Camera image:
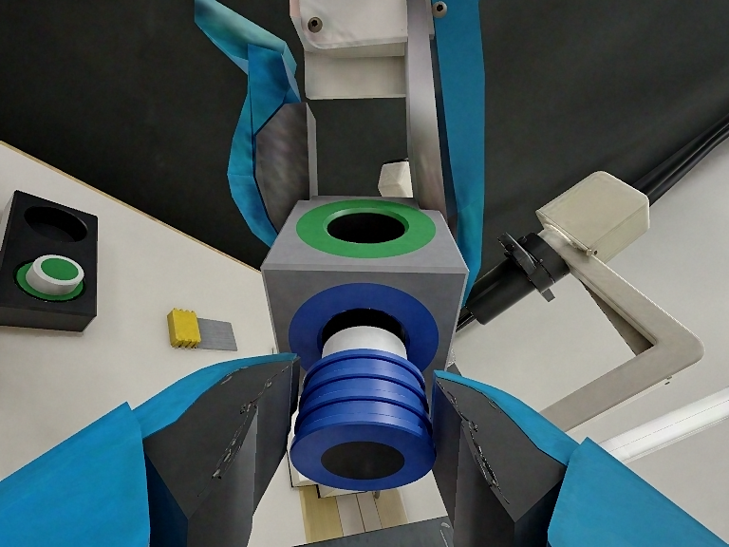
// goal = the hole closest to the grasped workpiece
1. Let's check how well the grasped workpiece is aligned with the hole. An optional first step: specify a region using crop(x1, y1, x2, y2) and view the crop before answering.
crop(240, 280, 460, 500)
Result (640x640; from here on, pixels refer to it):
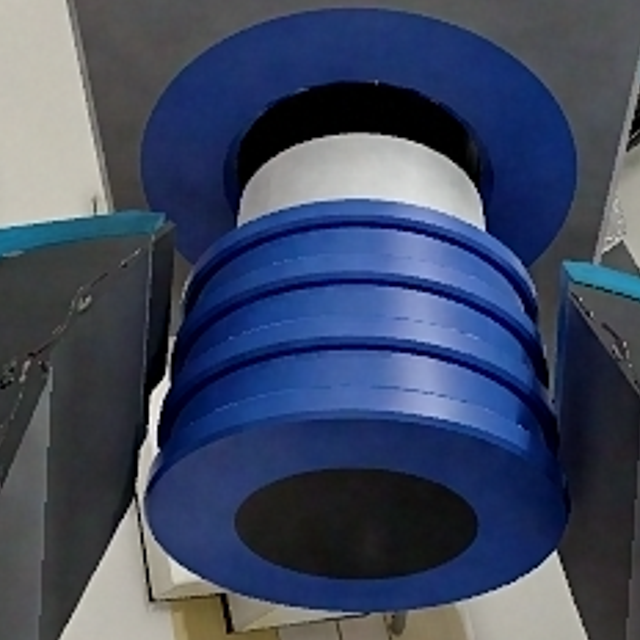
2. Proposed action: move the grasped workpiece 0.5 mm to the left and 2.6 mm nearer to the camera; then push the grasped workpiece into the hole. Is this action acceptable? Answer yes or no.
No. Tilt the grasped workpiece's tail end 3 deg nearer to the camera, pivoting on its leading end. Then make that move, and guide it straight in.
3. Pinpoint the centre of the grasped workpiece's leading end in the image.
[361, 213]
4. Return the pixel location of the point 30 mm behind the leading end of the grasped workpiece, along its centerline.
[357, 437]
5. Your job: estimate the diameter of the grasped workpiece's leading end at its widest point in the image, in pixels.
241 px
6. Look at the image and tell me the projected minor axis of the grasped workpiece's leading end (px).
159 px
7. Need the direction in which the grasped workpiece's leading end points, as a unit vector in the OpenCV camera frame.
[0.01, -0.59, 0.81]
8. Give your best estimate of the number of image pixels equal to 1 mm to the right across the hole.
7.5
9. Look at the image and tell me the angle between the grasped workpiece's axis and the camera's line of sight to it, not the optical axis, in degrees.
50 deg
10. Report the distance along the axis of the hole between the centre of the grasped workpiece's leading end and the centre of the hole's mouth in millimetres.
2.7 mm
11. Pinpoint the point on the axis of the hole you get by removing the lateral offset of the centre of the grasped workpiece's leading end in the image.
[357, 200]
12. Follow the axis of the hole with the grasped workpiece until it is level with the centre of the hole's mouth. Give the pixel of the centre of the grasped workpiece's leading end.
[361, 199]
